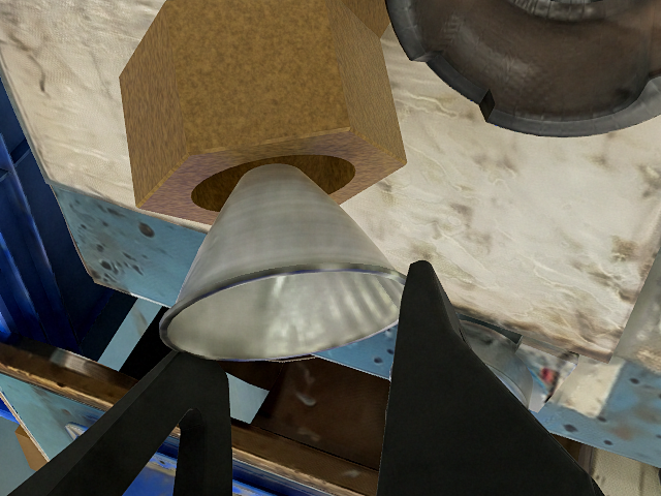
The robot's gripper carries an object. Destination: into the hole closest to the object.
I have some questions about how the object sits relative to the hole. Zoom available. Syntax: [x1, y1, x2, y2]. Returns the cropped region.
[120, 100, 460, 440]
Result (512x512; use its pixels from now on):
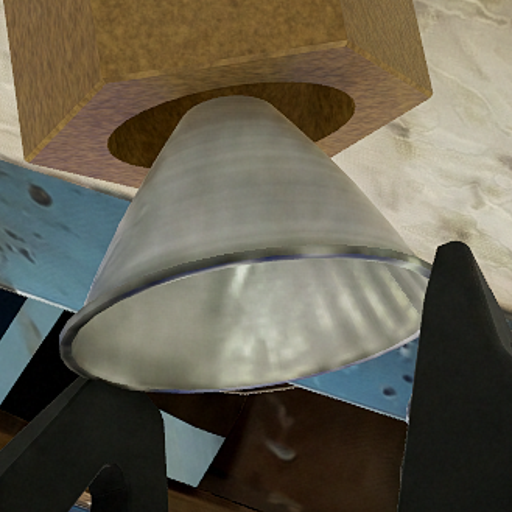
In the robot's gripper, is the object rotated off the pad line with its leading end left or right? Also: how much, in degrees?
Right, 1 degree
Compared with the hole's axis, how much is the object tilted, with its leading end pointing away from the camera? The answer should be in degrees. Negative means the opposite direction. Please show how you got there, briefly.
If it were straight, the object would be seen about 71° from end-on
It's seen about 60° from end-on
Its back end leans 71 - 60 = 11° toward the camera, so its leading end points away from the camera
So: 11
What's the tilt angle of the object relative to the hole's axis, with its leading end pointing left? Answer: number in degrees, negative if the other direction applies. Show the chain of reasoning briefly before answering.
Leading end at (228, 122)
30 mm back along its center line: (258, 325)
If it were straight, that would be at (266, 335)
The difference has a component of 6.0 px left
At about 7.75 px/mm, that's 6.0 / 7.75 = 0.8 mm
Its back end leans asin(0.8 / 30) = 2° that way, so its leading end points right
So: -2
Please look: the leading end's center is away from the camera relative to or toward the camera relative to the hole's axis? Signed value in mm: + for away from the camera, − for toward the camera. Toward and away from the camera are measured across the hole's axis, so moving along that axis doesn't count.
-10.8
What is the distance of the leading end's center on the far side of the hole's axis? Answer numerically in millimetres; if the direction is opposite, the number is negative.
-10.8
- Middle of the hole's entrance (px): (233, 130)
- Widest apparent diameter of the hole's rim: 251 px
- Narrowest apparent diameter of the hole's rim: 79 px
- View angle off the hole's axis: 72 degrees
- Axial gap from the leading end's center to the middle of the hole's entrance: 2.3 mm
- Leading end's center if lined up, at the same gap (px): (235, 144)
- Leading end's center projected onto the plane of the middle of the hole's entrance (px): (226, 106)
